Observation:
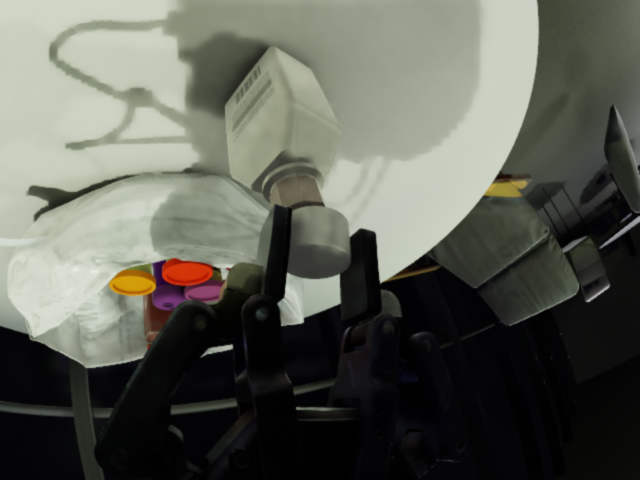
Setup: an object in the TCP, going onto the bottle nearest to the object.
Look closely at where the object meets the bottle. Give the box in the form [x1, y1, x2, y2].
[240, 160, 380, 300]
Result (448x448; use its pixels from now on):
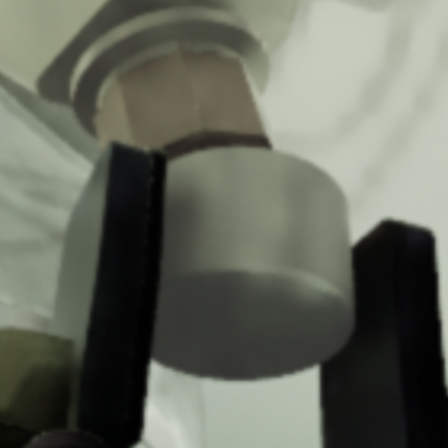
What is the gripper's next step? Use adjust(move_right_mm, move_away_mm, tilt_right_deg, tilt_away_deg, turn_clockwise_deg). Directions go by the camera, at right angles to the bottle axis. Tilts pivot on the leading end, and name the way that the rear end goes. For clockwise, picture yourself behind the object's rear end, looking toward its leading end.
adjust(-4.1, -1.1, 14, 8, 0)
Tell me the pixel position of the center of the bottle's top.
[199, 185]
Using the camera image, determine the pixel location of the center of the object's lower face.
[239, 218]
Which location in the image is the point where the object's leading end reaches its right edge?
[349, 208]
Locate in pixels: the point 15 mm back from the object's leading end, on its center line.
[239, 312]
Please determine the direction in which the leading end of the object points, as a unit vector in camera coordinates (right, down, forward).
[-0.01, -0.83, 0.56]
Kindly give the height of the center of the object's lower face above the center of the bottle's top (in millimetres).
6 mm
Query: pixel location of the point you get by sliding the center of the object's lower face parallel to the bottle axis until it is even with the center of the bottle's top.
[228, 180]
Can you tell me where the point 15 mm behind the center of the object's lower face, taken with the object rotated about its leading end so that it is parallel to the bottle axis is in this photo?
[268, 314]
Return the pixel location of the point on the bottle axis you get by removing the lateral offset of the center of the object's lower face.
[209, 222]
